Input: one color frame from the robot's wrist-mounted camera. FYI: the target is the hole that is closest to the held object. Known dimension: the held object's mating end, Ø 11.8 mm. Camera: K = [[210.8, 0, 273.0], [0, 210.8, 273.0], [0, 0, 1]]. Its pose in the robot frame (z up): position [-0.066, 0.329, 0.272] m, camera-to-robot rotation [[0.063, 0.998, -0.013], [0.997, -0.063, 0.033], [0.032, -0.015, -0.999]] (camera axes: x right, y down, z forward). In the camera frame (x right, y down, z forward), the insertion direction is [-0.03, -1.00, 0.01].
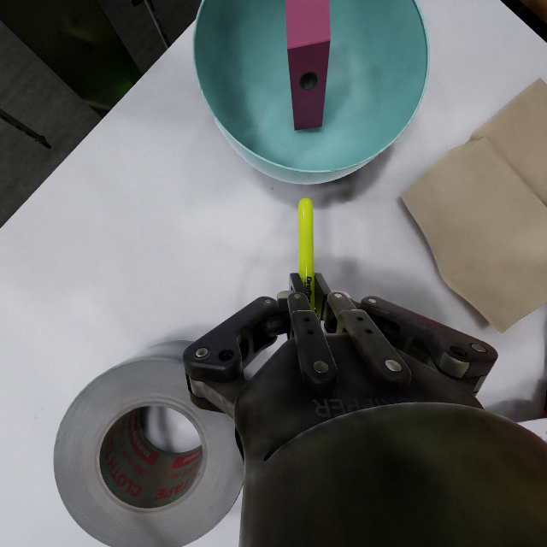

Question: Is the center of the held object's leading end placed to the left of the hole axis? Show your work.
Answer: Leading end at [305, 199], hole at [308, 81]
Gap along the axis ≈ 87.2 mm
Pushed straight in, it lands at [301, 91]
Its miss has a component of 7.3 px to the left
Scale that way ≈ 1.32 px/mm
Offset = 7.3 / 1.32 = 5.5 mm
=> Yes
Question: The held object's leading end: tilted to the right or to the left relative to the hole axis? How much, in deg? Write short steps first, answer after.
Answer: Leading end at [305, 199]
50 mm back along its center line: [306, 262]
If it were straight, that would be at [307, 262]
The difference has a component of 1.2 px to the left
At about 1.29 px/mm, that's 1.2 / 1.29 = 0.9 mm
Its tail end leans asin(0.9 / 50) = 1° that way, so its leading end points to the right
=> 1 deg right
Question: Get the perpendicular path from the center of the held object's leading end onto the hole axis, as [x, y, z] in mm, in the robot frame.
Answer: [0.1, 3.8, 8.8]
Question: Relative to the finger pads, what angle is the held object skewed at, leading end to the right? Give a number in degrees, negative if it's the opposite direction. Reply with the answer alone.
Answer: 0
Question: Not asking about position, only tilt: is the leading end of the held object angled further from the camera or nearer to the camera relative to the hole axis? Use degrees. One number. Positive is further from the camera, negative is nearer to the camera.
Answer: 2
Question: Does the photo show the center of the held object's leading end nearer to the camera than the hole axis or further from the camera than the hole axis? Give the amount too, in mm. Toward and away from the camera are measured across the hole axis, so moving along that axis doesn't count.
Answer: 7.8 mm further
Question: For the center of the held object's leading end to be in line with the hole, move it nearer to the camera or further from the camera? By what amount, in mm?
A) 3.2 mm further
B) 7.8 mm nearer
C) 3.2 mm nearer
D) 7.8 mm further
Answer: B
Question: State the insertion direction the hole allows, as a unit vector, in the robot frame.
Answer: [-1.00, 0.03, 0.00]
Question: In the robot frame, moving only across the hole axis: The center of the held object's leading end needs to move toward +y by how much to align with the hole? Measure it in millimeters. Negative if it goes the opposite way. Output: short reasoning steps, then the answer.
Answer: Move to the right ≈ 5.6 mm, along [0.03, 0.98, 0.21]
Move further from the camera ≈ -7.8 mm, along [0.01, 0.21, -0.98]
y: 5.6 × 0.98 + -7.8 × 0.21 = 3.8 mm
=> 3.8
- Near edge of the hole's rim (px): [308, 72]
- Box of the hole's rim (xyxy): [299, 72, 317, 88]
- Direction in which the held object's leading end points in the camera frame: [-0.01, -1.00, 0.05]
